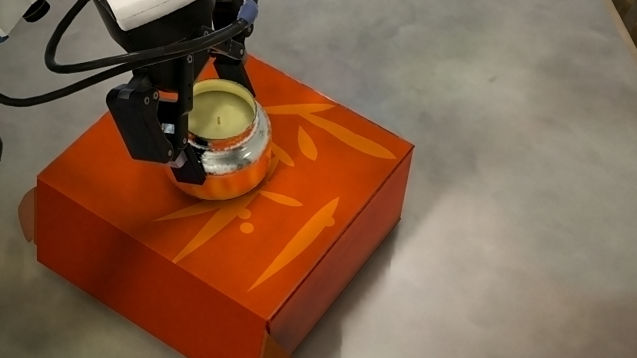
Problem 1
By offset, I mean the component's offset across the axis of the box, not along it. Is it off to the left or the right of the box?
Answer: right
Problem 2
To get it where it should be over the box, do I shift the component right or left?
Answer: left
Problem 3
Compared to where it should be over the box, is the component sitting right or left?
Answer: right
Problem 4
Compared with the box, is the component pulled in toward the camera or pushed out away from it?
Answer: Pushed out
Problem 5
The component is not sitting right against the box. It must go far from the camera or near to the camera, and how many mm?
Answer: Near to the camera, by 15 mm.
